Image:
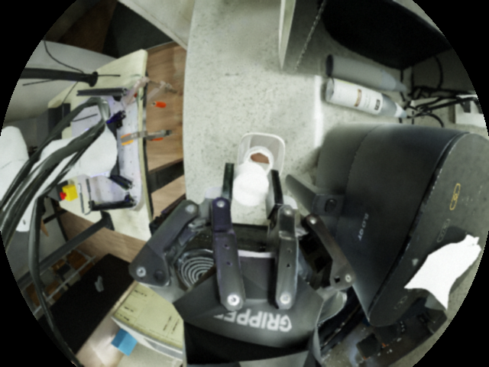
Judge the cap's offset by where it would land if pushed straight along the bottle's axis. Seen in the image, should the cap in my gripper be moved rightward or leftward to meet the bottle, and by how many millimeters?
Rightward, 7.2 mm
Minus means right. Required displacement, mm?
-7.2 mm
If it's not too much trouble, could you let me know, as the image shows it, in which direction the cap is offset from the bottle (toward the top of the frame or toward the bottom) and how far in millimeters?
Toward the bottom of the frame, 11.0 mm
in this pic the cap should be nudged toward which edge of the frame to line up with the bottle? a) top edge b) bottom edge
a
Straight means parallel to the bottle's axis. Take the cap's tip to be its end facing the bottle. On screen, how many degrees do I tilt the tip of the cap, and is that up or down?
8°, down
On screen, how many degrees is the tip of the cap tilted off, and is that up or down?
8°, up
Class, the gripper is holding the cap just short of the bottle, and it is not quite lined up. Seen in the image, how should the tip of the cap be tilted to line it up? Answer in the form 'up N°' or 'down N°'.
down 8°
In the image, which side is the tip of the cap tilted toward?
Left
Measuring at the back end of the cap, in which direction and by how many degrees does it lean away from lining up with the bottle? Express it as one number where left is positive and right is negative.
-10°
